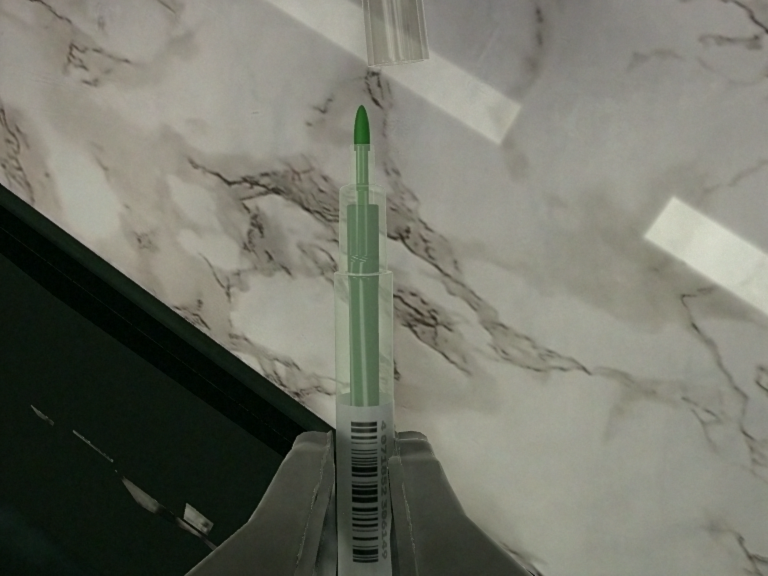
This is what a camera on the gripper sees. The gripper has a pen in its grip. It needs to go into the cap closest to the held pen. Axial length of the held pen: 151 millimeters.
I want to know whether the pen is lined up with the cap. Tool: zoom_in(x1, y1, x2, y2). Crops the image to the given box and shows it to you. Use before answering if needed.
zoom_in(270, 0, 520, 250)
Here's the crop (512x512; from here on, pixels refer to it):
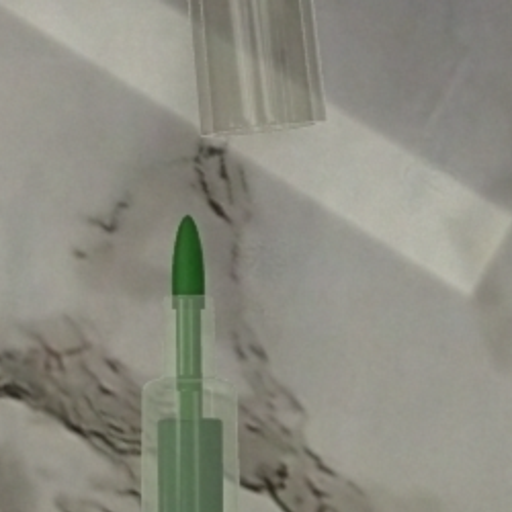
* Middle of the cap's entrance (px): x=263, y=129
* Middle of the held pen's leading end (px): x=187, y=214
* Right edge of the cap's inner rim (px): x=315, y=123
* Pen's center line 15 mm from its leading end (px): x=189, y=407
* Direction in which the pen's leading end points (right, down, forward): [-0.01, -0.99, -0.14]
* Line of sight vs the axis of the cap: 87 degrees
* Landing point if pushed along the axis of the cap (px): x=177, y=133
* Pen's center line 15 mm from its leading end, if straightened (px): x=210, y=405
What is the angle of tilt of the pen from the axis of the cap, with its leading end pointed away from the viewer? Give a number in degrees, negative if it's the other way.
3
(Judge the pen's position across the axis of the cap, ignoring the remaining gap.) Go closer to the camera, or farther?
Farther.
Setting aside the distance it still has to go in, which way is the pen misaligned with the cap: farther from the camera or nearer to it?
Nearer
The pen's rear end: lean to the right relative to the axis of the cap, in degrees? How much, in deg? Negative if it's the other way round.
-6
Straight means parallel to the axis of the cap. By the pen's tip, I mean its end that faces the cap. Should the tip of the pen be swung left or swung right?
It should be swung left.
